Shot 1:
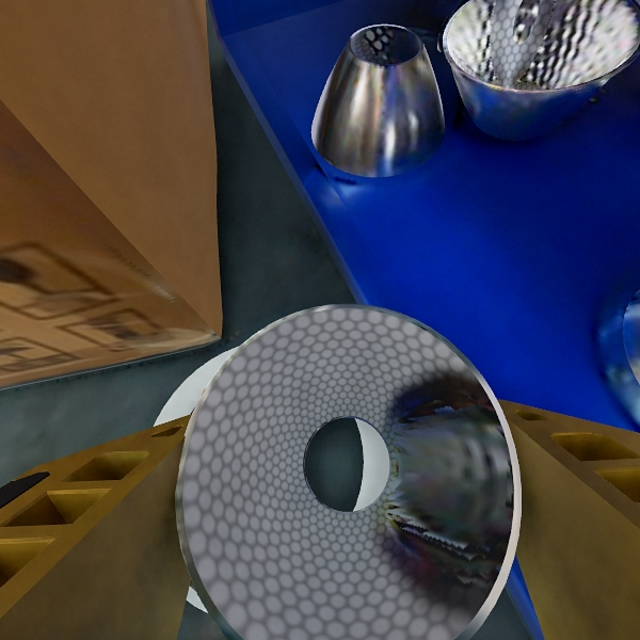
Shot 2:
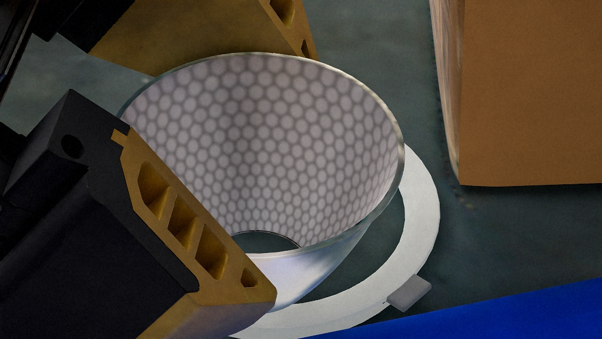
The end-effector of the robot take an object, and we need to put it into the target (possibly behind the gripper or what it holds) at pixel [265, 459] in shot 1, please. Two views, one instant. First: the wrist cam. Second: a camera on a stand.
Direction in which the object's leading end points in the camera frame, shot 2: [-0.01, 0.72, 0.69]
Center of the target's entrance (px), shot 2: (281, 208)
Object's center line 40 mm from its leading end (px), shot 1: (347, 454)

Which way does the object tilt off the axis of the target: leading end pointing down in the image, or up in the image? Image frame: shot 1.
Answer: Down
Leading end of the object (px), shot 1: (347, 461)
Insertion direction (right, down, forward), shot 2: [0.04, 0.73, 0.69]
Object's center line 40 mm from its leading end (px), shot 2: (254, 163)

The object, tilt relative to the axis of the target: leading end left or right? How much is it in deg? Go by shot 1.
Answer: 0 deg
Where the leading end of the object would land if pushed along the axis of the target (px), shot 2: (256, 282)

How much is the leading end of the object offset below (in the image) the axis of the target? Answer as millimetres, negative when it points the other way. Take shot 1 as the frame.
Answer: 0.7
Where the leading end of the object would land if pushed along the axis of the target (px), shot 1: (347, 461)
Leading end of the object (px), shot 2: (255, 270)

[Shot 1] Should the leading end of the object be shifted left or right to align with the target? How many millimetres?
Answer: Left, 29.0 mm
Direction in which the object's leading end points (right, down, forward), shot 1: [0.01, 0.47, 0.88]
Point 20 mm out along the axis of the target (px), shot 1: (251, 460)
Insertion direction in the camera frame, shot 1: [0.01, 0.42, 0.91]

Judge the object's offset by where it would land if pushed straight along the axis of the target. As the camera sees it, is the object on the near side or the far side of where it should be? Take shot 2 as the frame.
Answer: the near side

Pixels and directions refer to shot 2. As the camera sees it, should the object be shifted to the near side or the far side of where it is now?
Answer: the far side
